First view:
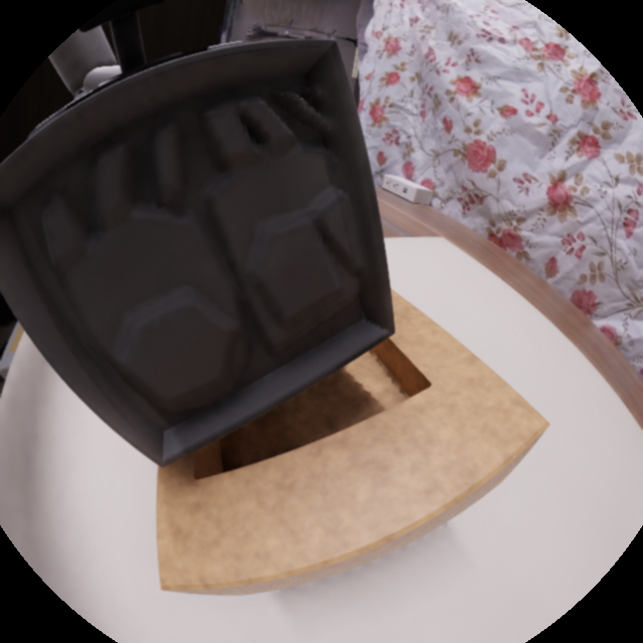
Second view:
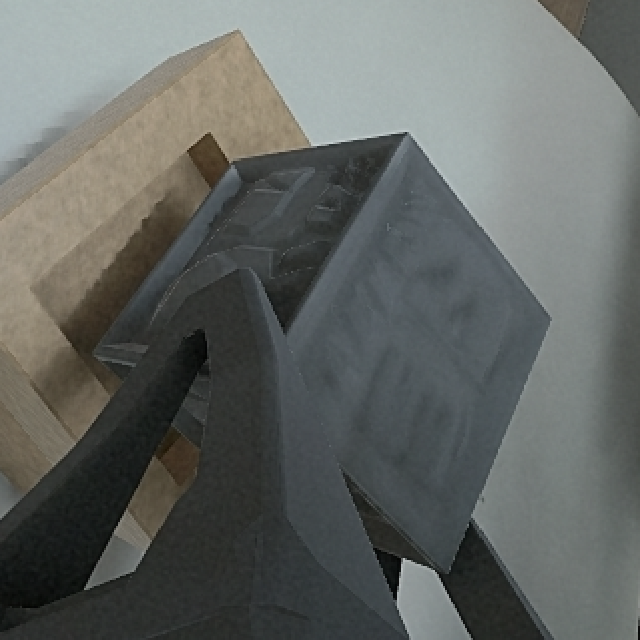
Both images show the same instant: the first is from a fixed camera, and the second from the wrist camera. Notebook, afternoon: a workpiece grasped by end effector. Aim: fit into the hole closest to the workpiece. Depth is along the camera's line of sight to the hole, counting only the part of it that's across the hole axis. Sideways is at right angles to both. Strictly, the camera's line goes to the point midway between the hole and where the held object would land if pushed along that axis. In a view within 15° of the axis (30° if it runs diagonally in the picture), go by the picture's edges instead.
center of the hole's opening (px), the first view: (283, 359)
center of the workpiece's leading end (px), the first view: (242, 336)
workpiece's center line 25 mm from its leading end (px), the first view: (198, 248)
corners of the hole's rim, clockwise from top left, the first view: (199, 340), (338, 286), (433, 385), (194, 480)
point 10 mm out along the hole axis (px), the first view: (272, 332)
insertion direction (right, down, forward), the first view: [0.22, 0.80, 0.56]
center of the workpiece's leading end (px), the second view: (243, 327)
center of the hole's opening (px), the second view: (194, 301)
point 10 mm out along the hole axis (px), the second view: (218, 302)
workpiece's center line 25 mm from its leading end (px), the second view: (318, 335)
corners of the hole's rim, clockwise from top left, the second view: (27, 287), (209, 131), (327, 312), (179, 487)
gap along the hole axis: 12.3 mm
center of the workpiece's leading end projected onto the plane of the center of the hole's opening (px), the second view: (213, 324)
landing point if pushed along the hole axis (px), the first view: (259, 370)
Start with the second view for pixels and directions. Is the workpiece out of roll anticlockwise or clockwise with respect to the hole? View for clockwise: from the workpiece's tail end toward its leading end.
anticlockwise
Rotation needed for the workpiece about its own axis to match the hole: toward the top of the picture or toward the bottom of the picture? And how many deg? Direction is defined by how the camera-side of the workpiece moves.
10.5° up
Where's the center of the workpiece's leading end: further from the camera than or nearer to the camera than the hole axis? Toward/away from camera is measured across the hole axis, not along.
further
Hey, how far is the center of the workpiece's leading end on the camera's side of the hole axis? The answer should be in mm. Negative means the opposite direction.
-5.7
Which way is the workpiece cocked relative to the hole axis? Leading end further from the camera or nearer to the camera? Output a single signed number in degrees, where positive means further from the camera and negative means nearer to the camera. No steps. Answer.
-2.0
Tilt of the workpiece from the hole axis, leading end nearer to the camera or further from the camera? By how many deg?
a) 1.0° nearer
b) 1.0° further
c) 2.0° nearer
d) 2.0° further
c
